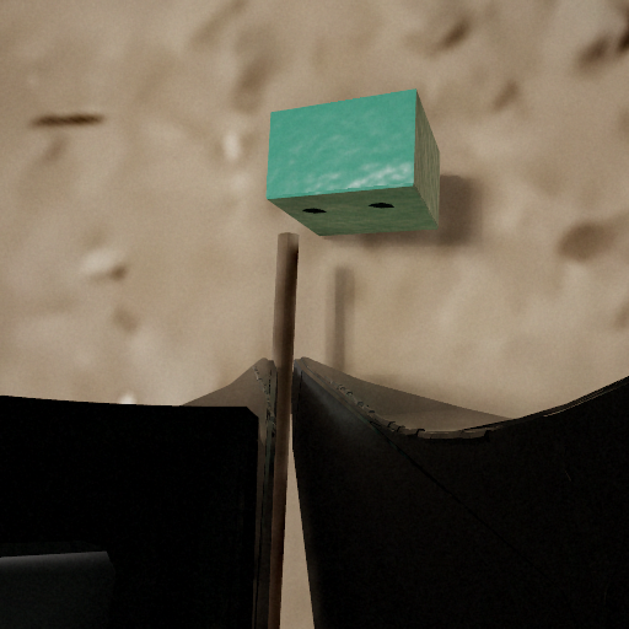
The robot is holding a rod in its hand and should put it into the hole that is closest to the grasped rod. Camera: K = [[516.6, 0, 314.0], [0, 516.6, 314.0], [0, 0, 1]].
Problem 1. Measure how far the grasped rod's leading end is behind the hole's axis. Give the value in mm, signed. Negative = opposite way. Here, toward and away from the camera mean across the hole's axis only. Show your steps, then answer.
Leading end at (289, 234), hole at (313, 210)
Gap along the axis ≈ 5.5 mm
Pushed straight in, it lands at (290, 210)
Its miss has a component of 0.4 px away from the viewer
Scale that way ≈ 1.36 px/mm
Offset = 0.4 / 1.36 = 0.3 mm
Final answer: 0.3
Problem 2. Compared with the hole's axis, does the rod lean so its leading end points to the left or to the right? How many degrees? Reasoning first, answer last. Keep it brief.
Leading end at (289, 234)
50 mm back along its center line: (276, 462)
If it were straight, that would be at (277, 463)
The difference has a component of 0.6 px to the left
At about 4.69 px/mm, that's 0.6 / 4.69 = 0.1 mm
Its rear end leans asin(0.1 / 50) = 0° that way
Final answer: 0 degrees
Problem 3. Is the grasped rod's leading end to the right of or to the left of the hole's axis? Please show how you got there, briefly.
Leading end at (289, 234), hole at (313, 210)
Gap along the axis ≈ 5.5 mm
Pushed straight in, it lands at (290, 210)
Its miss has a component of 22.5 px to the left
Scale that way ≈ 4.46 px/mm
Offset = 22.5 / 4.46 = 5.0 mm
Final answer: Left
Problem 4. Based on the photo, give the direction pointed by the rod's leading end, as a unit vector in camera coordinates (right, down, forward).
[0.05, -0.99, 0.10]
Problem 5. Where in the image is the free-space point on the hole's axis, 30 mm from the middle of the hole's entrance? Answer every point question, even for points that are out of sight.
(306, 344)
